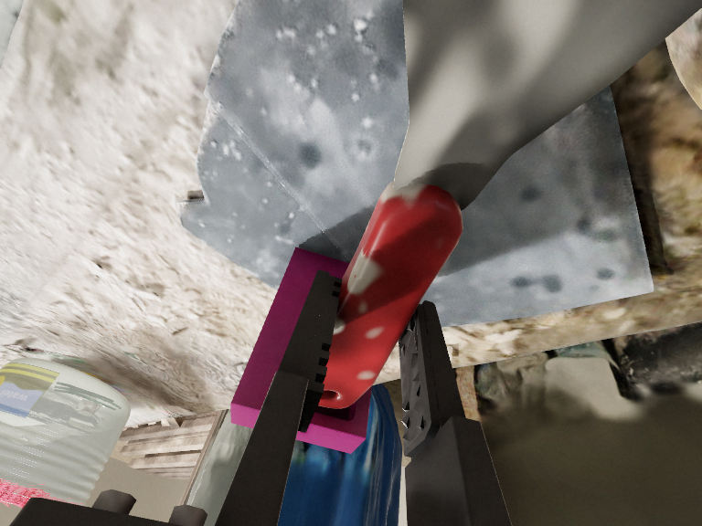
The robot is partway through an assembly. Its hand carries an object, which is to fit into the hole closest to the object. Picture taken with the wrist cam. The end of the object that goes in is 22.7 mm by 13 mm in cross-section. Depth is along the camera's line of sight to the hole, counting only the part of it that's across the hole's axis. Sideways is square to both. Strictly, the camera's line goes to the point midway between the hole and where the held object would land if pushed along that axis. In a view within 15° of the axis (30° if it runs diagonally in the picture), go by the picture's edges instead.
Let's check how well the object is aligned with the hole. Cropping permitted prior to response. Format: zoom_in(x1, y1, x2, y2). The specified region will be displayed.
zoom_in(240, 280, 440, 480)
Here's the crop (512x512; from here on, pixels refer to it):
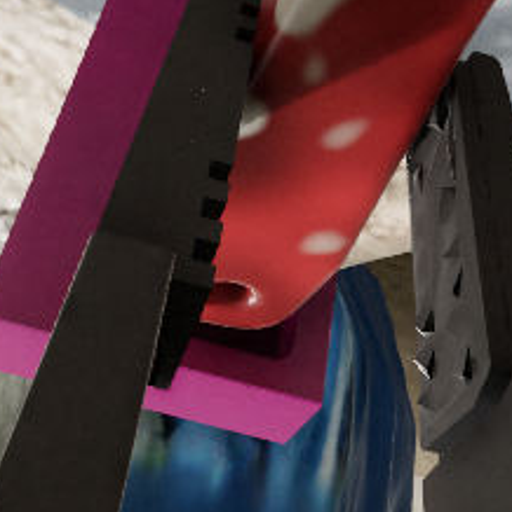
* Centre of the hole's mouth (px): x=228, y=301
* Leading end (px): x=216, y=288
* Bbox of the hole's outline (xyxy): [146, 243, 303, 363]
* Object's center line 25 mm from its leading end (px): x=256, y=214
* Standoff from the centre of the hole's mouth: 0.2 cm
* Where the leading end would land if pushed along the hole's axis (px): x=214, y=294
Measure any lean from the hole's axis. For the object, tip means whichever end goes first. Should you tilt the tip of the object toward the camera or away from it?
away
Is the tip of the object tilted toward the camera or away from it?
toward
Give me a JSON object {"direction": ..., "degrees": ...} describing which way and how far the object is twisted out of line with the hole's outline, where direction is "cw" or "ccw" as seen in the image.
{"direction": "ccw", "degrees": 3}
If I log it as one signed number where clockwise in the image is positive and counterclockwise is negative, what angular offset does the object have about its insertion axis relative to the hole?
-3°
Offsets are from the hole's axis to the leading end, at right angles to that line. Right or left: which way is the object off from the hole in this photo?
It's off to the left.
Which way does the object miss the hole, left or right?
left
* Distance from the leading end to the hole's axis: 0.3 cm
